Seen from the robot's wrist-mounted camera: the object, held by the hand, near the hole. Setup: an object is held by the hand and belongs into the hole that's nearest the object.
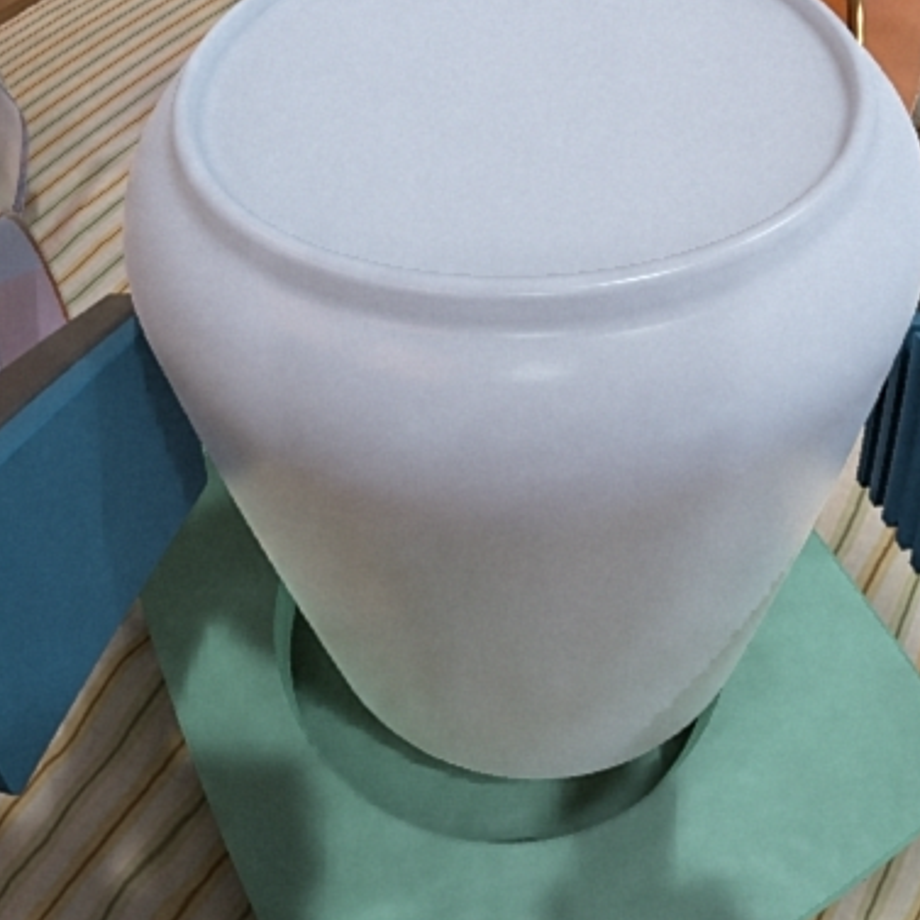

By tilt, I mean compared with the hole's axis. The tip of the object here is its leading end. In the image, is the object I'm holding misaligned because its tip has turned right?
Yes

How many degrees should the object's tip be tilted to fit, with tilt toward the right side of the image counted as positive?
-4.7°

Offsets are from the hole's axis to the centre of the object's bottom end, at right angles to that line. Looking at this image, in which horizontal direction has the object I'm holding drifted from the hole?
To the right.

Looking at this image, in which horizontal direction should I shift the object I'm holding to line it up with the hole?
To the left.

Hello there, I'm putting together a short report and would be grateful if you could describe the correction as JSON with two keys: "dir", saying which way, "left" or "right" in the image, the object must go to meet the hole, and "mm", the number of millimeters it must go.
{"dir": "left", "mm": 4.4}

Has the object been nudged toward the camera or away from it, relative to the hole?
Away from it
